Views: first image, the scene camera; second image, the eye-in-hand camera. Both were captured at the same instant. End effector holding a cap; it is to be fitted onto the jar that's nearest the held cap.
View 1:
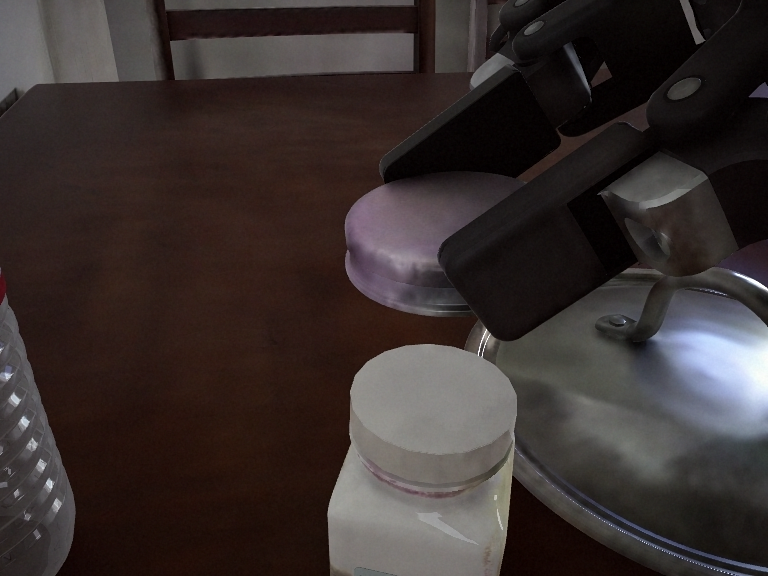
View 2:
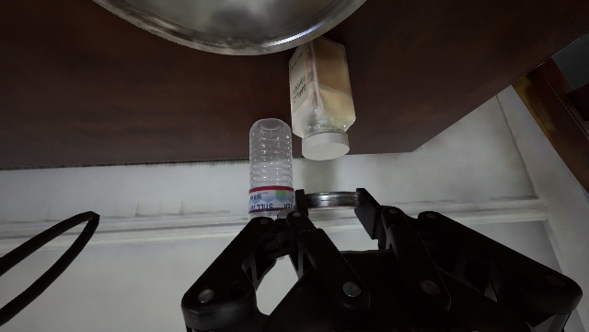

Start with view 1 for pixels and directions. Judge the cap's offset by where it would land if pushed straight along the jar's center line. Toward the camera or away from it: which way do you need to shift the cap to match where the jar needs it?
Toward
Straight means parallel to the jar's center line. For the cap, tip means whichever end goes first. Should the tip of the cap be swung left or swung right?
It should be swung left.
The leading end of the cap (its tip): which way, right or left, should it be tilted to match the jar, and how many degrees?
Left, 6°
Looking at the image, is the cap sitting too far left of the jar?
No
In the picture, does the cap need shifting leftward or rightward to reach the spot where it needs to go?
It needs shifting leftward.
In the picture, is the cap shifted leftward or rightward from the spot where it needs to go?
It's shifted rightward.
